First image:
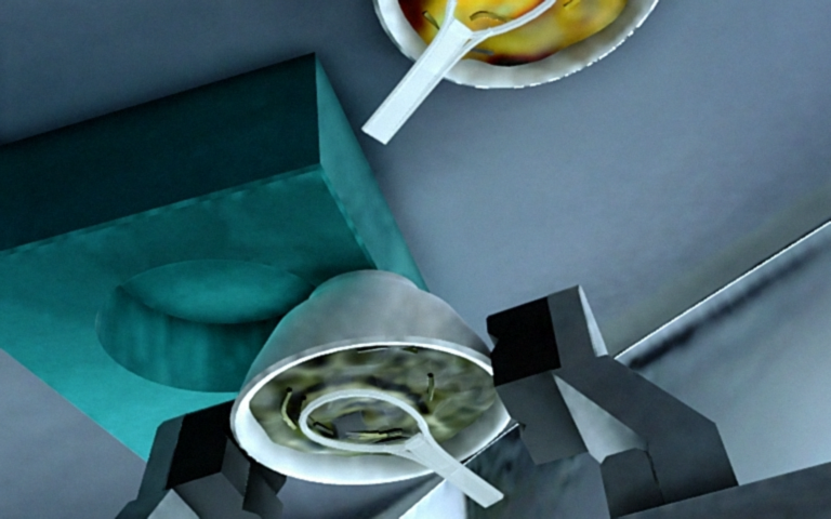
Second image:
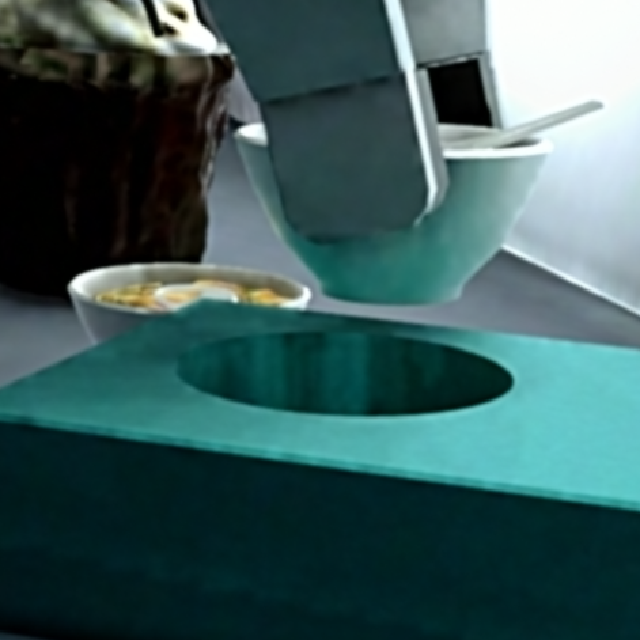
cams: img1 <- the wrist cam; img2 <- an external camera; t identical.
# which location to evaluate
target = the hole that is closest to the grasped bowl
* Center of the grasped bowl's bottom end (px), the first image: [364, 306]
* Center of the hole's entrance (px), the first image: [220, 332]
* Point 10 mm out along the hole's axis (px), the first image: [218, 381]
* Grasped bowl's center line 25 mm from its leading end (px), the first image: [376, 440]
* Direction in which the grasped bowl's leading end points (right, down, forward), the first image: [-0.11, -0.76, 0.64]
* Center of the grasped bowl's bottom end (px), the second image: [390, 292]
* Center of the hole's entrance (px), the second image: [345, 370]
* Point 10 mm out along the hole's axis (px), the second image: [349, 292]
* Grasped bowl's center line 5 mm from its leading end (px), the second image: [391, 257]
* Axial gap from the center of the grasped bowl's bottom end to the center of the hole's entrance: 4.5 mm
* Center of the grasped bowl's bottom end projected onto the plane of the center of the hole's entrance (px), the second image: [388, 324]
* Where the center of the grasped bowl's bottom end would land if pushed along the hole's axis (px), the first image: [363, 285]
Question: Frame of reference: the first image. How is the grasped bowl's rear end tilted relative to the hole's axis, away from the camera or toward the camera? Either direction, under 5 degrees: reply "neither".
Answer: neither
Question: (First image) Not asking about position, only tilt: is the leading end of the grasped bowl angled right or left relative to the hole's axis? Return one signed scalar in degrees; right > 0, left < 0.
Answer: 0
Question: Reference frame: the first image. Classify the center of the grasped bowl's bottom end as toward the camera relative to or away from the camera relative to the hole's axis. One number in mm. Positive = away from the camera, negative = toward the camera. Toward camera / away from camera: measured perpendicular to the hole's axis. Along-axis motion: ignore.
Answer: -13.3
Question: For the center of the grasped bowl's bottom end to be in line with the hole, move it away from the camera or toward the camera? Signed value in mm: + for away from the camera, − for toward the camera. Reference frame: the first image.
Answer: +13.3
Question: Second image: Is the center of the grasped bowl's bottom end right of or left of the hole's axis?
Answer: Right
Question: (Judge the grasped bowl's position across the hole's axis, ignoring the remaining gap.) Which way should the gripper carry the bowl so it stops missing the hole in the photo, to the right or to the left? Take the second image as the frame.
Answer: It should carry it to the left.
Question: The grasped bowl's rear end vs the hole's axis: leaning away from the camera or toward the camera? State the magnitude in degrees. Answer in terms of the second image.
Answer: Away, 1 degree
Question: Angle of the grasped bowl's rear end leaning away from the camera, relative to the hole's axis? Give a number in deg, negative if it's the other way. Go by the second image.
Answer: +1
